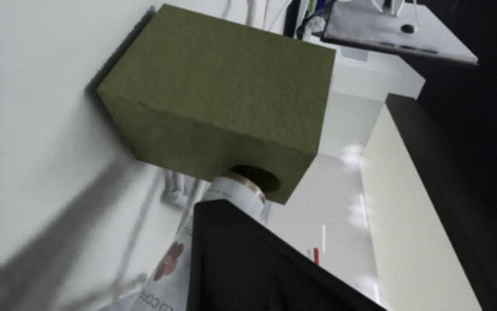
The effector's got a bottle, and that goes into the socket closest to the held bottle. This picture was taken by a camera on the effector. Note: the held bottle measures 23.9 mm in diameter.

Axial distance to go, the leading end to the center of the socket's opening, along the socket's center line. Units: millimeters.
6 mm
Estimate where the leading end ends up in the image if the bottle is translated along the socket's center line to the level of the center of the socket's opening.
(246, 174)
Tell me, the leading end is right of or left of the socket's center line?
left
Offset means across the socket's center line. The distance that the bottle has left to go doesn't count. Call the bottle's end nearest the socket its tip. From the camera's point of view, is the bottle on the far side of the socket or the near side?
The near side
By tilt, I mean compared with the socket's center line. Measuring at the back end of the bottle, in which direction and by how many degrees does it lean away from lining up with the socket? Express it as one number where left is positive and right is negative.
+12°
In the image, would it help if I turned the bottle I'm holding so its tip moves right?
No
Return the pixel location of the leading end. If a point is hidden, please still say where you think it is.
(242, 187)
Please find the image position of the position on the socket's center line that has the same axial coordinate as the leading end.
(250, 191)
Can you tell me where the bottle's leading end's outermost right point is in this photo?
(266, 200)
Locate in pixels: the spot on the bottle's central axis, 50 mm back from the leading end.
(172, 304)
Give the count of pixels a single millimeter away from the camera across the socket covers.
0.9
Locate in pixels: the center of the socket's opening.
(254, 179)
